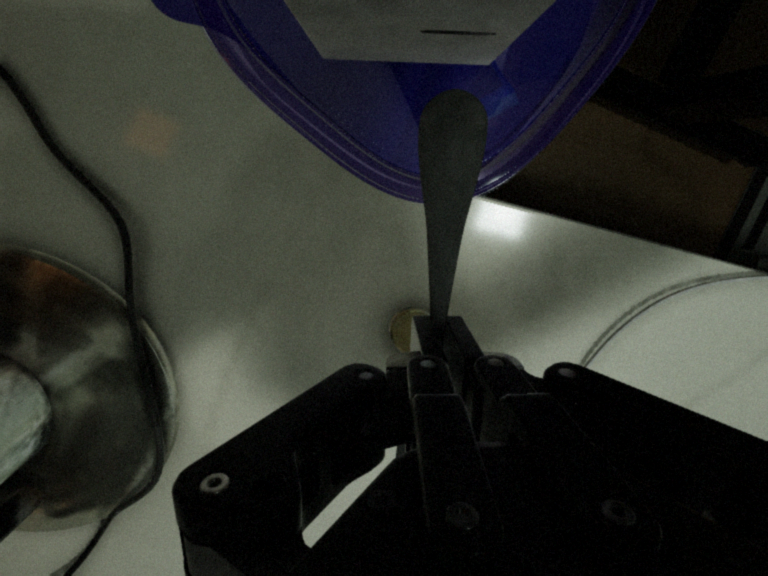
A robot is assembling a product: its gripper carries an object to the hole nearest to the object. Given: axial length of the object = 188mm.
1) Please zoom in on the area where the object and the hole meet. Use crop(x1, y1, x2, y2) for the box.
crop(220, 0, 630, 410)
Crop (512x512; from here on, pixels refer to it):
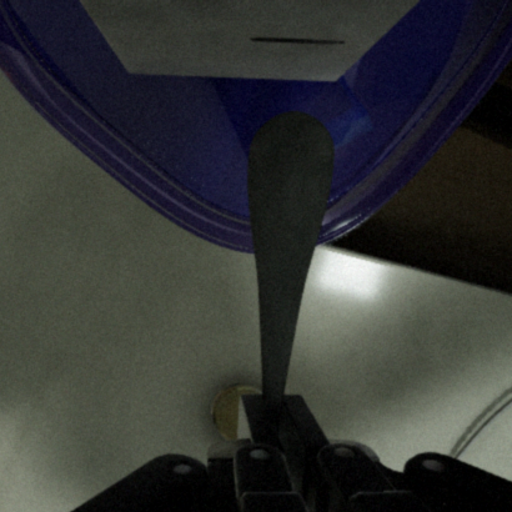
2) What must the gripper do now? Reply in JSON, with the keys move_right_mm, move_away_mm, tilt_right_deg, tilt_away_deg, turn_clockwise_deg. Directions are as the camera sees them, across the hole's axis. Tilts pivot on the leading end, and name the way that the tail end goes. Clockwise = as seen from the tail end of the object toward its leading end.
{"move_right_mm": -0.8, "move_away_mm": 5.4, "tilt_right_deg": 0, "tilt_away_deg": -4, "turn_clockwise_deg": 0}
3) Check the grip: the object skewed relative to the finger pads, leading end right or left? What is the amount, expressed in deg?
0°
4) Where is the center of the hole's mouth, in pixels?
(297, 40)
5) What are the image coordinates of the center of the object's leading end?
(295, 111)
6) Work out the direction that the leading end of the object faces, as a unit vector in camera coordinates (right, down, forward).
[0.03, -0.93, -0.36]
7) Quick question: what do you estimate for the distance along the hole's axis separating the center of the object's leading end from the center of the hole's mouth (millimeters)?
16.9
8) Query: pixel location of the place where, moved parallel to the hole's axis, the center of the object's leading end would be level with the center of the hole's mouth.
(301, 34)
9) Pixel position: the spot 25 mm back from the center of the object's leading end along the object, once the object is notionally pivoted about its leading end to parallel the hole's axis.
(287, 214)
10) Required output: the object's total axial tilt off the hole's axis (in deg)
4
